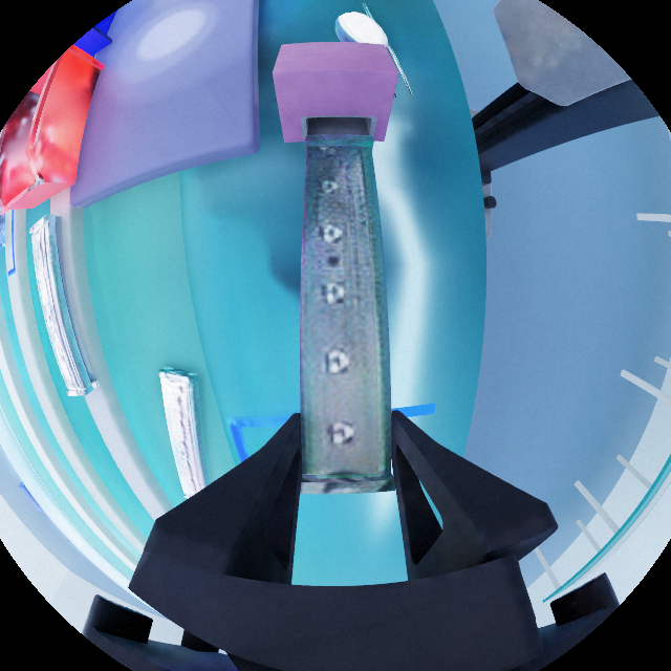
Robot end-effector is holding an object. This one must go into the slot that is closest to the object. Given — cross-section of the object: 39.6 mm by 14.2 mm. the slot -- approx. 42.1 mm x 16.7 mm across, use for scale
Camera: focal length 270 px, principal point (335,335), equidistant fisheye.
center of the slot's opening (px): (338,126)
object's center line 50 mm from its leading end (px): (341,203)
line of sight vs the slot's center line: 37°
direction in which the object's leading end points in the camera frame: [-0.01, -0.99, 0.16]
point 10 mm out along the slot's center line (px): (339,135)
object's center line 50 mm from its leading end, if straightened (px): (343,203)
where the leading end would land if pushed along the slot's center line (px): (338,123)

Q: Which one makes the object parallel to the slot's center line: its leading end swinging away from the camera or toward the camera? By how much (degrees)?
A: 0°

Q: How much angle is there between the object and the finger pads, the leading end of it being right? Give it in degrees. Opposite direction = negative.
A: 0

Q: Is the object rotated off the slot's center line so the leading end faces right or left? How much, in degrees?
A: right, 1°

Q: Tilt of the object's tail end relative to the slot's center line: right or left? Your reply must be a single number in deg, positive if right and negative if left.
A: -1

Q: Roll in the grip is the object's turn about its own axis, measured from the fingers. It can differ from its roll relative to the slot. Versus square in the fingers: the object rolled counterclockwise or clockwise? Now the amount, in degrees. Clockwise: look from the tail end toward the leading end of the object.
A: clockwise, 1°
